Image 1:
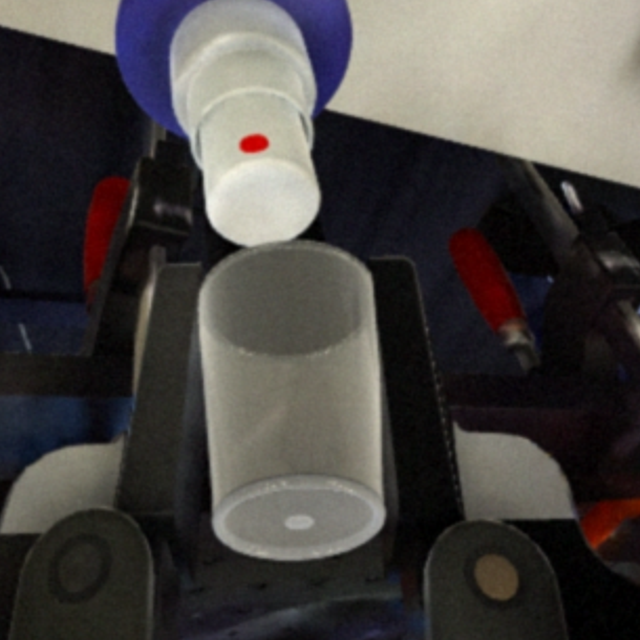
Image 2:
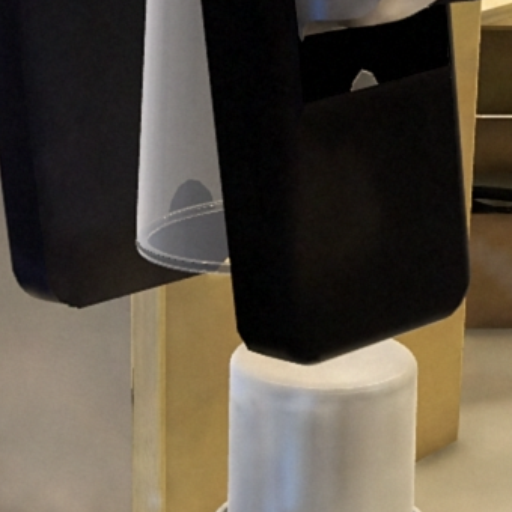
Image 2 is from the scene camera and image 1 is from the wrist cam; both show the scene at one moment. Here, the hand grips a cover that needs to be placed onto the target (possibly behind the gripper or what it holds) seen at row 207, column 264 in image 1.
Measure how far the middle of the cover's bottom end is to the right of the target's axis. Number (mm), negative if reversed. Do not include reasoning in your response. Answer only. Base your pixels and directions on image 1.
1
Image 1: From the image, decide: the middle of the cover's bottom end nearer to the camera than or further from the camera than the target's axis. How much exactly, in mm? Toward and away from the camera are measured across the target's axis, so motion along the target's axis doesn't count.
7 mm further
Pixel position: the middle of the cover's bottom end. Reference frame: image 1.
(288, 303)
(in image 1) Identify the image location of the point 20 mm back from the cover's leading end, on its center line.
(294, 429)
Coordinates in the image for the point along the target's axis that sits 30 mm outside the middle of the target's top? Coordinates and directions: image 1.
(292, 368)
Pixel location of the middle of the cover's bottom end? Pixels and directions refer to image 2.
(283, 236)
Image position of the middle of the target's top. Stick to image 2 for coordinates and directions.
(323, 355)
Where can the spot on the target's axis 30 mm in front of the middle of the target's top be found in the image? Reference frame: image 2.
(332, 40)
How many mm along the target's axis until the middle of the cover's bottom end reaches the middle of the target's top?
14 mm
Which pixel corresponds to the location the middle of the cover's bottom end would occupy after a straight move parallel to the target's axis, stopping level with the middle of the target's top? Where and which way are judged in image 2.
(280, 378)
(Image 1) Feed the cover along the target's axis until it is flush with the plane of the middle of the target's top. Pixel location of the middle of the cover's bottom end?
(276, 240)
